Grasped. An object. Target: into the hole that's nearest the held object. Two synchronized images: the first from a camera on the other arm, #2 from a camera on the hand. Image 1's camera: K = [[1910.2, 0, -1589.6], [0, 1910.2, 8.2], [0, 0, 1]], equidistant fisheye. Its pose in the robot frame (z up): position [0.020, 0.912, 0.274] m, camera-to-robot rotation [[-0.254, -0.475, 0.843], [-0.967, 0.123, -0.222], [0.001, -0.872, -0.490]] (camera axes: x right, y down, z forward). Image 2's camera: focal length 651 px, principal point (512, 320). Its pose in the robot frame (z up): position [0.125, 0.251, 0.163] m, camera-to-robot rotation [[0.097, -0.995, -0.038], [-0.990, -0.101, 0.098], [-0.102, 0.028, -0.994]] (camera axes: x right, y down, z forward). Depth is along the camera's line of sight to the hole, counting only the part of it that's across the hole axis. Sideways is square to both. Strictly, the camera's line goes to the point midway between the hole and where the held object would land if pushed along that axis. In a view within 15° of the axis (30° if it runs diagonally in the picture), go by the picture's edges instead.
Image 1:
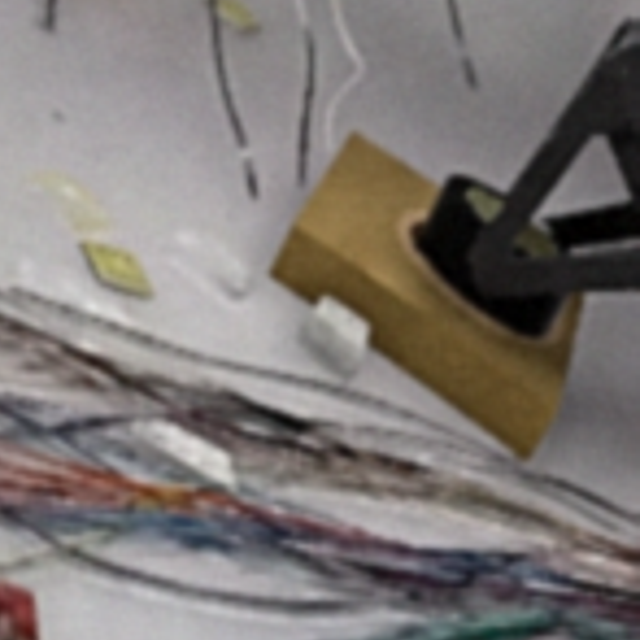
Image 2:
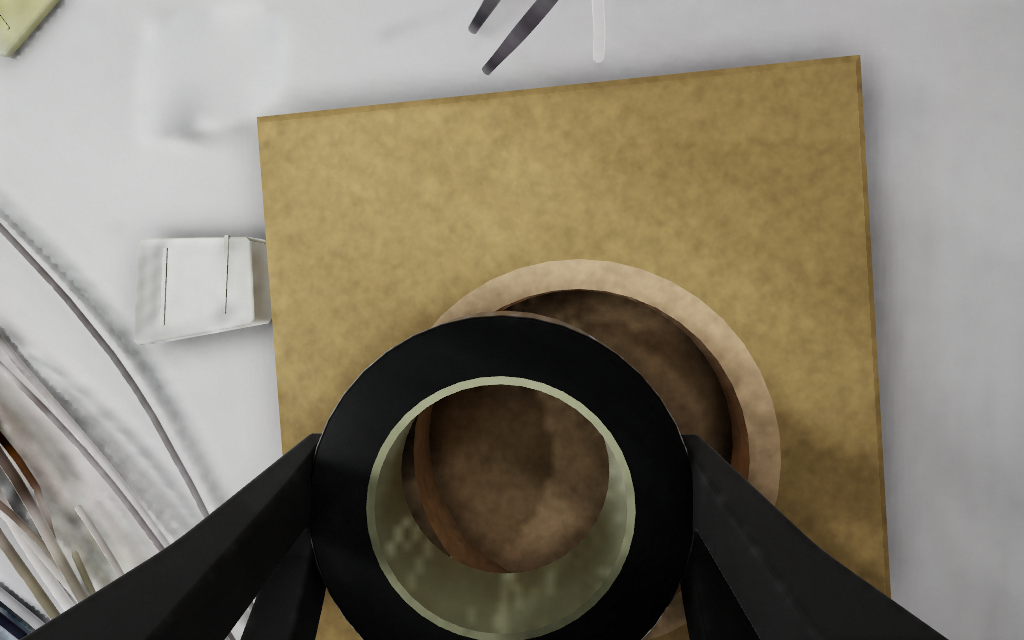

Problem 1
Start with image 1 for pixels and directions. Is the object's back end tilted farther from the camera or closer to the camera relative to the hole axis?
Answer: farther
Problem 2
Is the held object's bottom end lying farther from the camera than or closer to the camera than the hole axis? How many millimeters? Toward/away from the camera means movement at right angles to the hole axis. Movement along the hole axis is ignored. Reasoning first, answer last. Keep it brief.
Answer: Image 1: leading end at (483, 284), hole at (481, 275)
Image 2: leading end at (505, 470), hole at (577, 456)
Let g be the gap along the axis, d the offset away from image 1's camera, and s the offset downward in image 1
s ≈ 2.2 mm
In image 1 it looks -2.0 mm out along the axis: 0.95 g + 0.32 d = -2.0
In image 2 it looks -12.8 mm across the axis (right is positive): 1.0 d + 0.02 s = -12.8
Solving: g = 2.2 mm, d = -12.8 mm
=> closer, 12.8 mm
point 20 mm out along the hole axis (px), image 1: (509, 219)
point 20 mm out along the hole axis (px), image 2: (576, 487)
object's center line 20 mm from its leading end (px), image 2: (500, 508)
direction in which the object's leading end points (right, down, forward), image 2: [0.02, -0.05, 1.00]
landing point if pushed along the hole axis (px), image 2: (506, 467)
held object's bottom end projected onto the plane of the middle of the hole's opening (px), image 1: (480, 291)
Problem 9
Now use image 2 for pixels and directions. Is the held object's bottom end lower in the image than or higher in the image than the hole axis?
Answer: lower
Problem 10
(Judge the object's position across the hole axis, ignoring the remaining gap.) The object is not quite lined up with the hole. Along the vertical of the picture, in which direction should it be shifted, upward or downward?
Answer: Upward
